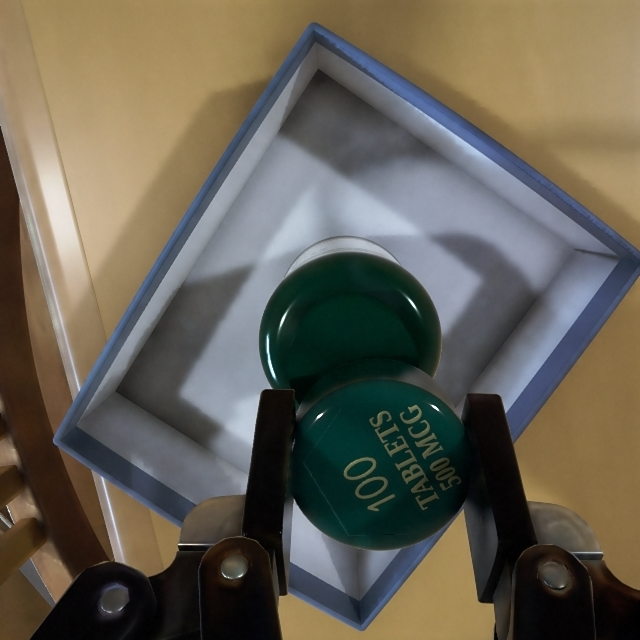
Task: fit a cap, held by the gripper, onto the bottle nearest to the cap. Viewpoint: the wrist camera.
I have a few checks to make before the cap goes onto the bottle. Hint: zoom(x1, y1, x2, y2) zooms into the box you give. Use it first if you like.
zoom(210, 240, 600, 630)
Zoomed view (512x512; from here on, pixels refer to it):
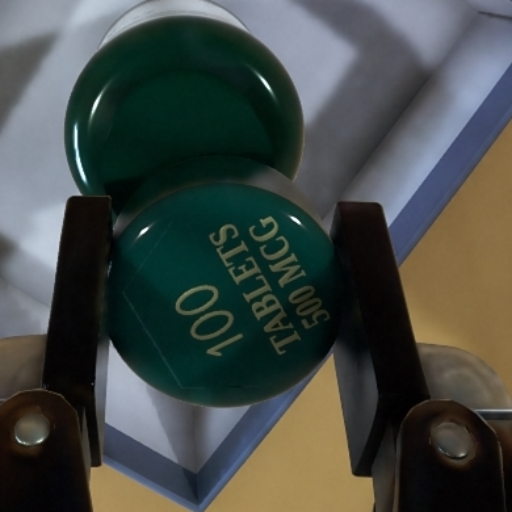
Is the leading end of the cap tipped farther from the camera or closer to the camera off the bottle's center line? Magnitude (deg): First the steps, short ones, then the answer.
If it were straight, the cap would be seen about 21° from end-on
It's seen about 24° from end-on
Its tail end leans 24 - 21 = 3° farther from the camera, so its leading end points closer to the camera
So: Closer, 3°
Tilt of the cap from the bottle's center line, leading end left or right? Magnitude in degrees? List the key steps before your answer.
Leading end at [217, 258]
10 mm back along its center line: [220, 282]
If it were straight, that would be at [221, 279]
The difference has a component of 1.4 px left
At about 5.9 px/mm, that's 1.4 / 5.9 = 0.2 mm
Its tail end leans asin(0.2 / 10) = 1° that way, so its leading end points right
So: Right, 1°
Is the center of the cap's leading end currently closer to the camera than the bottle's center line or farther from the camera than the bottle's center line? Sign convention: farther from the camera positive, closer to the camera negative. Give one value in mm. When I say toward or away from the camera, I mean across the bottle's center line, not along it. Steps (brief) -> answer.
Leading end at [217, 258], bottle at [187, 168]
Gap along the axis ≈ 1.3 mm
Pushed straight on, it lands at [217, 255]
Its miss has a component of 90.1 px farther from the camera
Scale that way ≈ 5.29 px/mm
Offset = 90.1 / 5.29 = 17.0 mm
So: +17.0
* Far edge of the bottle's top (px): [199, 250]
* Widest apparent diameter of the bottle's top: 174 px
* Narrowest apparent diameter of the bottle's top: 166 px
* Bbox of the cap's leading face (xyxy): [109, 154, 327, 355]
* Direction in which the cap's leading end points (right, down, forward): [0.04, -0.24, 0.97]
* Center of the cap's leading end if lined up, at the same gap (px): [187, 170]
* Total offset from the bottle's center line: 17.3 mm
